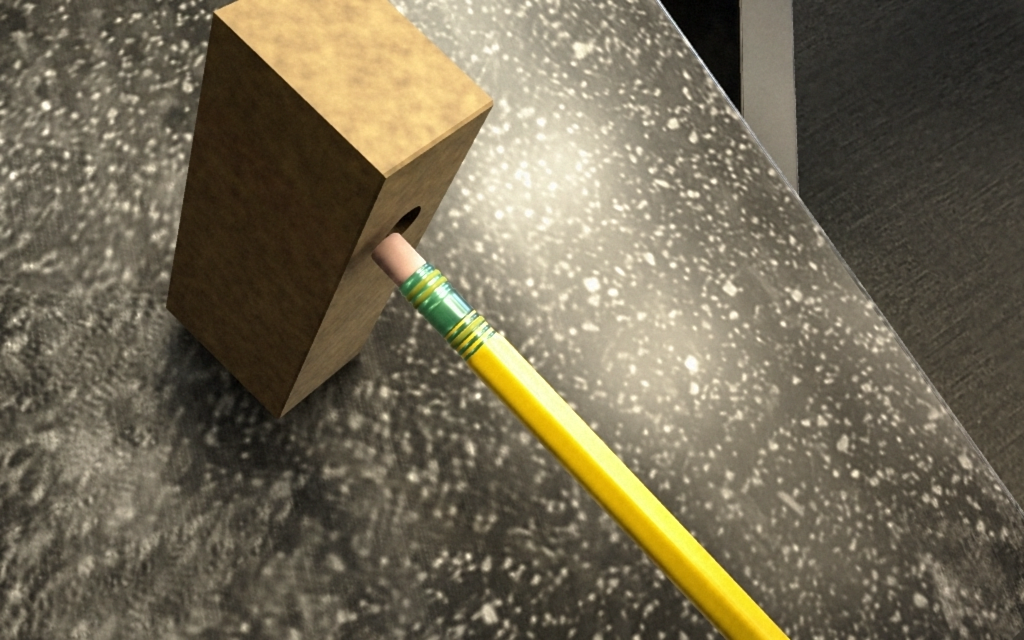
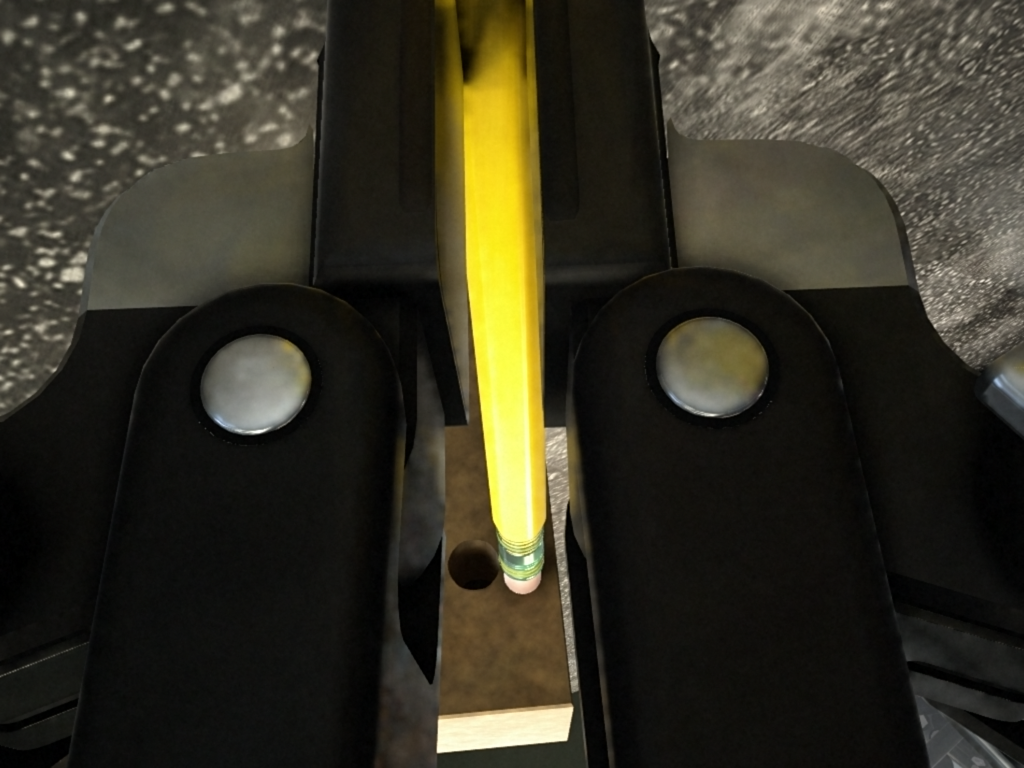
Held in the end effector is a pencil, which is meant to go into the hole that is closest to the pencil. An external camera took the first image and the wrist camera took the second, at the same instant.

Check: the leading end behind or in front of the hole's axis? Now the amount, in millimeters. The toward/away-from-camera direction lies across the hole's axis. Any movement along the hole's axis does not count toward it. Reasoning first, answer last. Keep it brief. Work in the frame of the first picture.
The first picture: leading end at [382, 243], hole at [402, 225]
The second picture: leading end at [522, 577], hole at [473, 564]
Let g be the gap along the axis, d the offset away from the first picture's camera, and s the offset downward in the first picture
s ≈ 4.6 mm
In the first picture it looks -0.3 mm out along the axis: 0.97 g + 0.23 d = -0.3
In the second picture it looks -3.6 mm out along the axis: 0.3 g + 0.82 d + 0.49 s = -3.6
Solving: g = 1.5 mm, d = -7.7 mm
Final answer: in front, 7.7 mm
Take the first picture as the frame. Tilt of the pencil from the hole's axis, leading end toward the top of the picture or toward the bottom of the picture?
up
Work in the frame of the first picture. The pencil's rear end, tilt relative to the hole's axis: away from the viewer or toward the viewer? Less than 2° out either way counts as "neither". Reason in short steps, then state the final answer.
If it were straight, the pencil would be seen about 77° from end-on
It's seen about 81° from end-on
Its rear end leans 81 - 77 = 4° away from the viewer, so its leading end points toward the viewer
Final answer: away
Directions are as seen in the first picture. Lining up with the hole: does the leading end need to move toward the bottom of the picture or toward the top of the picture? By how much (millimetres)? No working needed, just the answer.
up, 4.6 mm
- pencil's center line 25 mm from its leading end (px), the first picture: [486, 352]
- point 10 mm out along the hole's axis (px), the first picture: [443, 264]
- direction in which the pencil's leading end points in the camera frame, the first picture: [-0.69, -0.73, 0.01]
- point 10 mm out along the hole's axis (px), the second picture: [471, 546]
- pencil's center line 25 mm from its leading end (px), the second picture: [519, 516]
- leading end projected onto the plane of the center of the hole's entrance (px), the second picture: [522, 580]
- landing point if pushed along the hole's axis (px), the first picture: [376, 237]
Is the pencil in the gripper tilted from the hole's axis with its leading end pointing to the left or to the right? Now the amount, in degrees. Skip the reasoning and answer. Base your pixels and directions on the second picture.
0°
